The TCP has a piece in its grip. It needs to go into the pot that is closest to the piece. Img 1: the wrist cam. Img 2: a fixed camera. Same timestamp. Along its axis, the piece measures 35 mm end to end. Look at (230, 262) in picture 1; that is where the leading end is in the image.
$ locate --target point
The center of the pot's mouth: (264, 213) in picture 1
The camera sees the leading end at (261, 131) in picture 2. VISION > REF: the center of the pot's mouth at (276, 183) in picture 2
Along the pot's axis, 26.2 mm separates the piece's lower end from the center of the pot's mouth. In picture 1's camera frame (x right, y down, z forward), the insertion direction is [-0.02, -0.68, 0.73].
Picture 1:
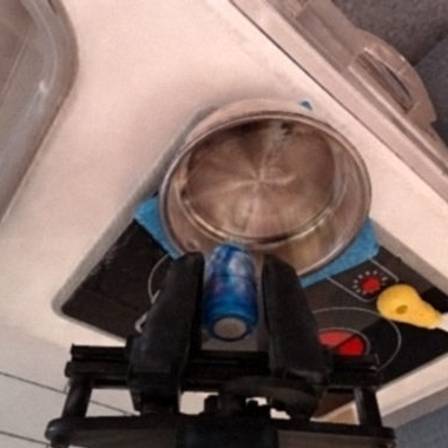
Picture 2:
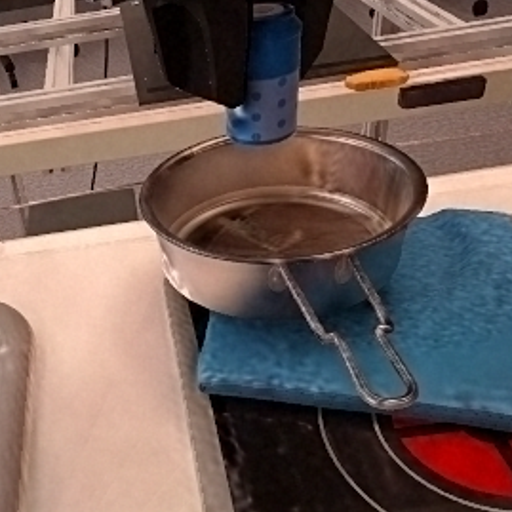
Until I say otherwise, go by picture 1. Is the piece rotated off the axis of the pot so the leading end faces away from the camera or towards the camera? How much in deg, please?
towards, 1 degree

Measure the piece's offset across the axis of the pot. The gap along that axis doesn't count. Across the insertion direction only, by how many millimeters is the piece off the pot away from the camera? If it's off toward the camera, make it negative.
+5.2 mm

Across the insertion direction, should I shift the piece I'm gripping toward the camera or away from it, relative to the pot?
I should shift it toward the camera.

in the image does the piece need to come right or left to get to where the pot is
right
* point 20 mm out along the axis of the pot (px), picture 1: (267, 241)
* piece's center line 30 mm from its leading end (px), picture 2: (261, 28)
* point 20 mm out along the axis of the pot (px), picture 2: (276, 128)
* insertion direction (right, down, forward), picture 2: [0.13, 0.75, 0.64]
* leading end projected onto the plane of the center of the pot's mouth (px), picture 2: (261, 206)
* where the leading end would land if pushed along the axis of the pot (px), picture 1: (230, 223)

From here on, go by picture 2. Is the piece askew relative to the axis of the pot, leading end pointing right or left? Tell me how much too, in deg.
0 degrees
